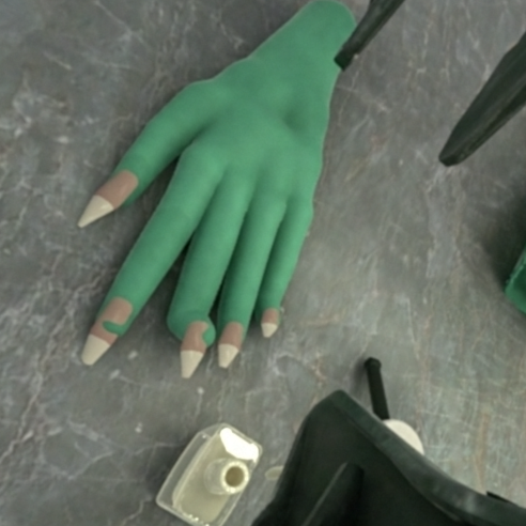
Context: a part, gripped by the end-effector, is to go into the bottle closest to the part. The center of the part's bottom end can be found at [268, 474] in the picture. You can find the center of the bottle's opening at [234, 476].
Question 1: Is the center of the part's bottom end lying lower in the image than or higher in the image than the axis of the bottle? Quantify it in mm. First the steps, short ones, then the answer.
Leading end at [268, 474], bottle at [234, 476]
Gap along the axis ≈ 30.8 mm
Pushed straight in, it lands at [229, 474]
Its miss has a component of 2.0 px toward the top of the picture
Scale that way ≈ 3.08 px/mm
Offset = 2.0 / 3.08 = 0.6 mm
=> higher, 0.6 mm
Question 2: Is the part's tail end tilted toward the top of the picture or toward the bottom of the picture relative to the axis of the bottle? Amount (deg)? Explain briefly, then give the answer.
Leading end at [268, 474]
10 mm back along its center line: [285, 471]
If it were straight, that would be at [284, 473]
The difference has a component of 2.2 px toward the top of the picture
At about 3.75 px/mm, that's 2.2 / 3.75 = 0.6 mm
Its tail end leans asin(0.6 / 10) = 3° that way, so its leading end points toward the bottom of the picture
=> up, 3 degrees
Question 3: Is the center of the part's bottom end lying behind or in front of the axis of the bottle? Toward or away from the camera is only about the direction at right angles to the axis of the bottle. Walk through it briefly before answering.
Leading end at [268, 474], bottle at [234, 476]
Gap along the axis ≈ 30.8 mm
Pushed straight in, it lands at [229, 474]
Its miss has a component of 4.9 px toward the viewer
Scale that way ≈ 2.71 px/mm
Offset = 4.9 / 2.71 = 1.8 mm
=> in front
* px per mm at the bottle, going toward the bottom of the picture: 3.1
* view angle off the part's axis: 29 degrees
